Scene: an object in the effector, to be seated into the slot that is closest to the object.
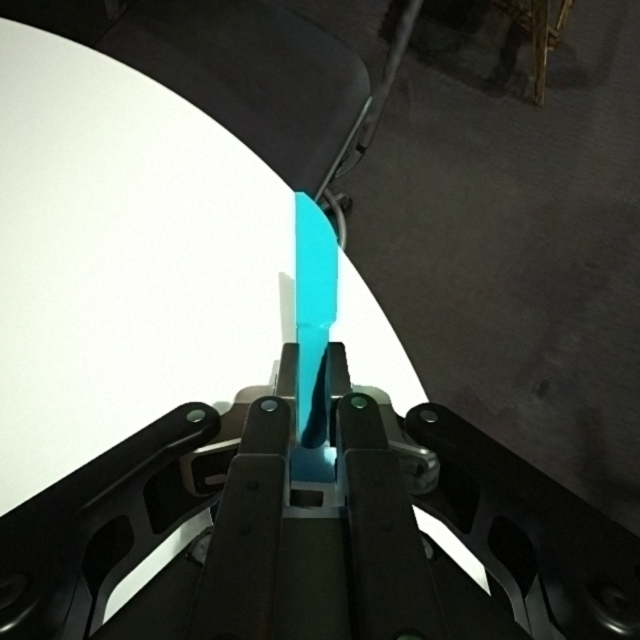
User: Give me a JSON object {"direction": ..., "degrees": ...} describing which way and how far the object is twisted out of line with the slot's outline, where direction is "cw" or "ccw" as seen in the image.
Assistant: {"direction": "ccw", "degrees": 11}
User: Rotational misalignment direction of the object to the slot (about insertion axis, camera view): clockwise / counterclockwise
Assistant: counterclockwise
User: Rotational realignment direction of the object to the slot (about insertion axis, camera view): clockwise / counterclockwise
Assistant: clockwise
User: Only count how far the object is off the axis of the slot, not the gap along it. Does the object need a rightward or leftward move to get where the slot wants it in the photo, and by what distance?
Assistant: Leftward, 4.1 mm
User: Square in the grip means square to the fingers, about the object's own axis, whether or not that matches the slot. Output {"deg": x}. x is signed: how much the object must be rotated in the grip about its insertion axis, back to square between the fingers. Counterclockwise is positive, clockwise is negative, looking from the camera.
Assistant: {"deg": -6}
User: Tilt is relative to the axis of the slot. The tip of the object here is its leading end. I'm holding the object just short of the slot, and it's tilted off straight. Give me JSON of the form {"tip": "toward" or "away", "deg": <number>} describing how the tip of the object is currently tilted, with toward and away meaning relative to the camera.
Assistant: {"tip": "toward", "deg": 4}
